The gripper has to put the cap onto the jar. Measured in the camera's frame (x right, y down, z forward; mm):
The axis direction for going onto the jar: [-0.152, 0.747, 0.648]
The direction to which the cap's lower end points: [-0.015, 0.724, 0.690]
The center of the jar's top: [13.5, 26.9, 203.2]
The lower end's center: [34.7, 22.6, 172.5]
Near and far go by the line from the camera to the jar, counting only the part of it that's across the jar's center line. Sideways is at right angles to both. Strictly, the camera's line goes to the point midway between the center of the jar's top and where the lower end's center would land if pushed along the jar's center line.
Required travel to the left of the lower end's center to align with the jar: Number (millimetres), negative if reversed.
23
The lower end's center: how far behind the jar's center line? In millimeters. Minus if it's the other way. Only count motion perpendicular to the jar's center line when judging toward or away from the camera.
-13
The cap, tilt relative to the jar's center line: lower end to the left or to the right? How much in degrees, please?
Right, 7 degrees
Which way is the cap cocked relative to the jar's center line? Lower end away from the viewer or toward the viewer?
Away
